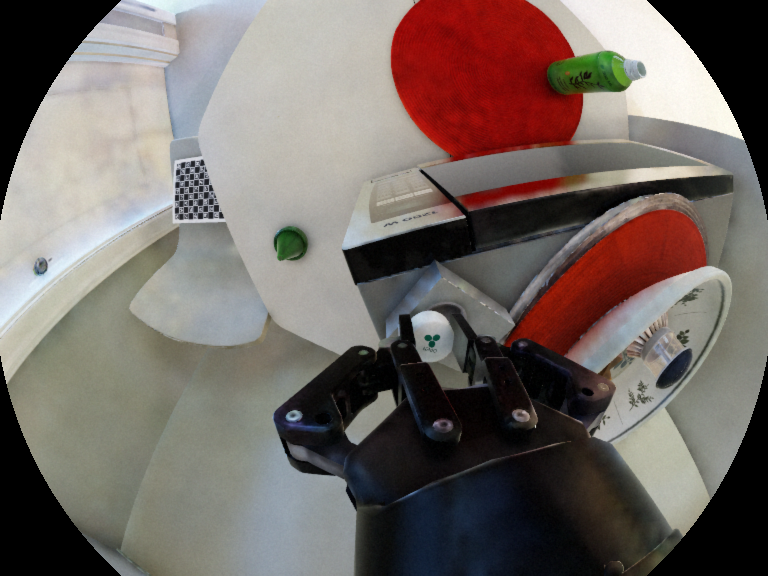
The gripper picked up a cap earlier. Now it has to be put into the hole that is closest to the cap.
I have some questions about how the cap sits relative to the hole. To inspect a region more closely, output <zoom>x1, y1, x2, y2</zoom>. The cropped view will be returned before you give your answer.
<zoom>340, 230, 500, 390</zoom>
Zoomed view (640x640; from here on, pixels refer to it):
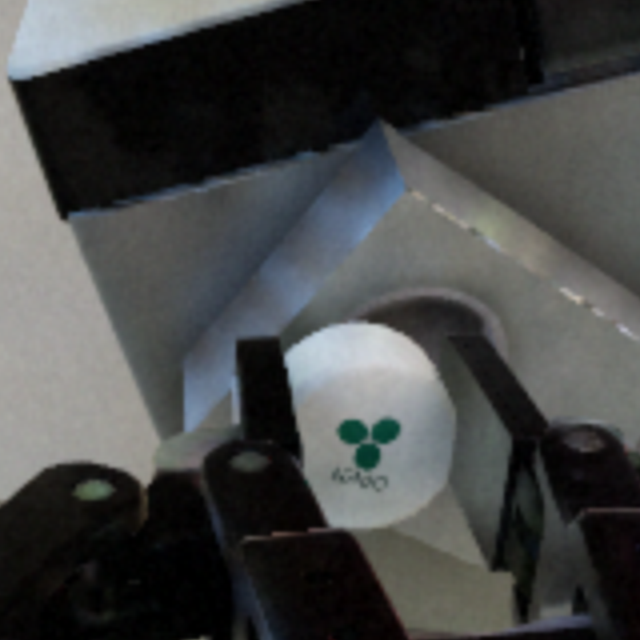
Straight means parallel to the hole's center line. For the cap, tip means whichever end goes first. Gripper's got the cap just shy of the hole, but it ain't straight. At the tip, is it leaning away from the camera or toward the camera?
Away
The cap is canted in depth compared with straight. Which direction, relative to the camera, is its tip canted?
Away from the camera
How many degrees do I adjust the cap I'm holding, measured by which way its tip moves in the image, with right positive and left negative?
4°
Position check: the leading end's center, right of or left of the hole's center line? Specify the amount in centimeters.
Left, 1.17 cm
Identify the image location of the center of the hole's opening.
(412, 367)
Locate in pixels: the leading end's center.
(350, 403)
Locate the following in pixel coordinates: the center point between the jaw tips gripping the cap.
(357, 393)
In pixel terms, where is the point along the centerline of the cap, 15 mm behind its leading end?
(365, 444)
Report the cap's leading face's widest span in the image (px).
178 px
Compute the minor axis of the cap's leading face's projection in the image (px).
157 px
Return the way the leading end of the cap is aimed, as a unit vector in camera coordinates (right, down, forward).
[-0.01, -0.28, 0.96]
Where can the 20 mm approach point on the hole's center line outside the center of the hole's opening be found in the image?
(434, 445)
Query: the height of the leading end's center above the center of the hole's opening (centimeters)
0.88 cm
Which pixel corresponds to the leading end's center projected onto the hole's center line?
(421, 400)
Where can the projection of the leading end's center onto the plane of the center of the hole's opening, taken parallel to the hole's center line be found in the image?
(343, 369)
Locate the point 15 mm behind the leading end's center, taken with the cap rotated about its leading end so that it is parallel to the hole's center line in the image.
(363, 465)
